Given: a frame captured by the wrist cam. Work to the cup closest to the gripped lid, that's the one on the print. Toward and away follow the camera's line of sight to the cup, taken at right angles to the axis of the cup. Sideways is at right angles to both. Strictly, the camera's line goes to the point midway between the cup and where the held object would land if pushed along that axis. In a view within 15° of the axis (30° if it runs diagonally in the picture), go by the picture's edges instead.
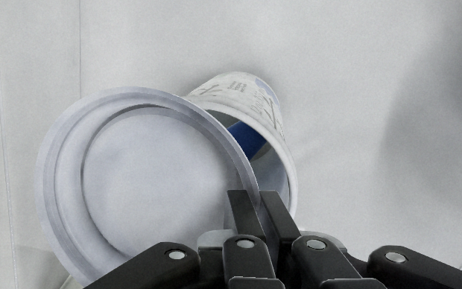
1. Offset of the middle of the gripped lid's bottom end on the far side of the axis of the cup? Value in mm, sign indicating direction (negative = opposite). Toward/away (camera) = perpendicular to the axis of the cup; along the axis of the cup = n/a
-10.4
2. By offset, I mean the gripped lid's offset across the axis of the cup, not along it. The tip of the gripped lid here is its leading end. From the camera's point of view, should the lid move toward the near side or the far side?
Toward the far side.
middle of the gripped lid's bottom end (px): (158, 192)
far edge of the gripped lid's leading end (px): (124, 258)
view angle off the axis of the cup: 29.5 deg
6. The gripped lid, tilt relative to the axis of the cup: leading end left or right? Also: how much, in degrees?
right, 7.4 deg
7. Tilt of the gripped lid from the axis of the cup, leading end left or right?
right
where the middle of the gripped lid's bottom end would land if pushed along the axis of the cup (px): (179, 159)
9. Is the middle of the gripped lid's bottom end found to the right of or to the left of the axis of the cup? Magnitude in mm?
left, 16.2 mm
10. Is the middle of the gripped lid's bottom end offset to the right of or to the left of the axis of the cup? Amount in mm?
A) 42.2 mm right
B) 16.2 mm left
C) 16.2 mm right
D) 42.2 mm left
B
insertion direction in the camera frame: [0.26, -0.42, 0.87]
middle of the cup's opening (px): (200, 192)
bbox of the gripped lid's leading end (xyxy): [79, 102, 248, 273]
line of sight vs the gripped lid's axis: 29.5 deg
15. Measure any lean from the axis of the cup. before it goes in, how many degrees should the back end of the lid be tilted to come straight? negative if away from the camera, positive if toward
-3.9°
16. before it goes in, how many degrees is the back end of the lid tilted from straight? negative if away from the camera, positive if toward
+3.9°
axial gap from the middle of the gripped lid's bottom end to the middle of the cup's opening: 35.2 mm
